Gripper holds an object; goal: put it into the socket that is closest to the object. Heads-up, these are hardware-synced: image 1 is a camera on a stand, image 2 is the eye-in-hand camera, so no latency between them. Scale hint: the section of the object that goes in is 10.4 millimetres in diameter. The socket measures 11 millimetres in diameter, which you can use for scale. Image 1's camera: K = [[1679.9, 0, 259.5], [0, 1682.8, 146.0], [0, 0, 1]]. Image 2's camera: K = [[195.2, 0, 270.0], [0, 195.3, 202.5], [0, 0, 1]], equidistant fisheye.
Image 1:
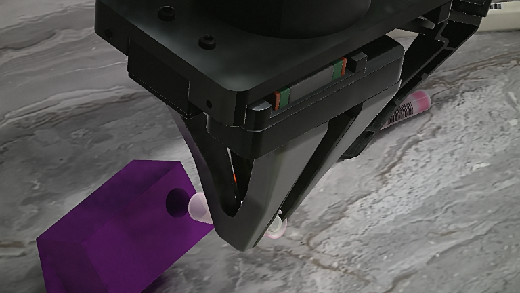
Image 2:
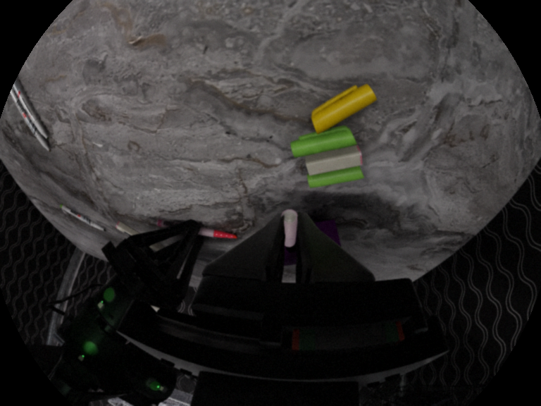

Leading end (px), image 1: x=198, y=206
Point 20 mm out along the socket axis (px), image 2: x=292, y=240
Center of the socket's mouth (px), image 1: x=177, y=202

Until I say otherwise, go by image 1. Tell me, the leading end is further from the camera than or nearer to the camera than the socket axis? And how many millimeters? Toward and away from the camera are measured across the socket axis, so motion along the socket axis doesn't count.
Further, 3 mm

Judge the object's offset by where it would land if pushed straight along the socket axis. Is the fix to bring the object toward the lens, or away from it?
Toward the lens, 3 mm.
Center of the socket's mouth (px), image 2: x=291, y=246
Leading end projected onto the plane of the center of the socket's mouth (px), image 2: x=288, y=243
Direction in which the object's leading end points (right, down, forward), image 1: [-0.67, -0.12, 0.73]
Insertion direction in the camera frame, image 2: [0.08, 0.43, 0.90]
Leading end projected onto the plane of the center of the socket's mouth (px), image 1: x=184, y=205
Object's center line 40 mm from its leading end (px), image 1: x=274, y=223

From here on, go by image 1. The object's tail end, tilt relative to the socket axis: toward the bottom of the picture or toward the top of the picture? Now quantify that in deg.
Down, 6°

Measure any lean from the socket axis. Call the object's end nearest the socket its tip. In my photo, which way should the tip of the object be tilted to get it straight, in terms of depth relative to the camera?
Away from the camera

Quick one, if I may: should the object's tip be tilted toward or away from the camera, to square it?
Away
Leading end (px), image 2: x=289, y=241
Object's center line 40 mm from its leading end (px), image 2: x=289, y=216
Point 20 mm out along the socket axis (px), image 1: x=211, y=204
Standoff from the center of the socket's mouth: 9 mm
